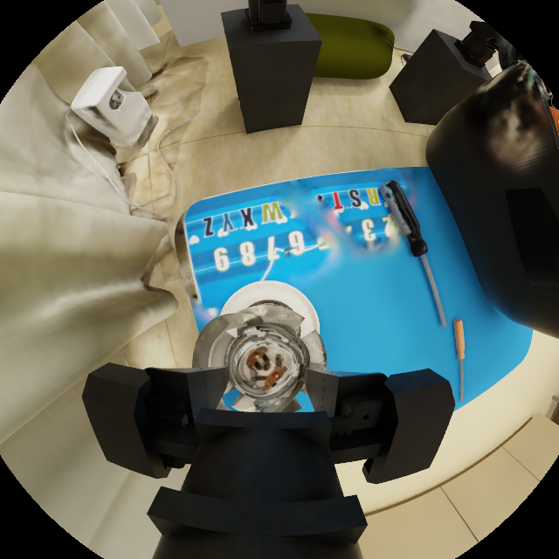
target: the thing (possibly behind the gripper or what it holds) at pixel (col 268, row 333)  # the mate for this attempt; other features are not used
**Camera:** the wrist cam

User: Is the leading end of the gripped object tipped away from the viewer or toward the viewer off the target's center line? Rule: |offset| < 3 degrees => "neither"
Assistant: Away
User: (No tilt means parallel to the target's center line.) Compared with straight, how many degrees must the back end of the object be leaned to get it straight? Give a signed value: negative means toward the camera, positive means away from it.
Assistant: +13°
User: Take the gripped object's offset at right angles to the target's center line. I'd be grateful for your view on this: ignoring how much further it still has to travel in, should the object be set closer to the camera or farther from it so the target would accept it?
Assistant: closer
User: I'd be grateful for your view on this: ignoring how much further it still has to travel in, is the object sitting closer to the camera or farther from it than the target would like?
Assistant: farther
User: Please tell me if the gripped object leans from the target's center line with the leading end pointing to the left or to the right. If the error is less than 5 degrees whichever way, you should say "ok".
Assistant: ok
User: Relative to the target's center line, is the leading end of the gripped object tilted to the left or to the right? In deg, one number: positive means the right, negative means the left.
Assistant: 1
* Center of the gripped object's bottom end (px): (266, 364)
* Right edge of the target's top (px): (319, 334)
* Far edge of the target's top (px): (266, 377)
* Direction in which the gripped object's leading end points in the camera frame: [-0.03, 0.12, 0.99]
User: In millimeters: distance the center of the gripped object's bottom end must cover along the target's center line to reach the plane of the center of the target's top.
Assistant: Hard to tell from this far: probably 35 to 59 mm. A closer look would help.
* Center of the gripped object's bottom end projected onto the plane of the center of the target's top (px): (267, 342)
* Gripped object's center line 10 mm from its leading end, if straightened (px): (266, 370)
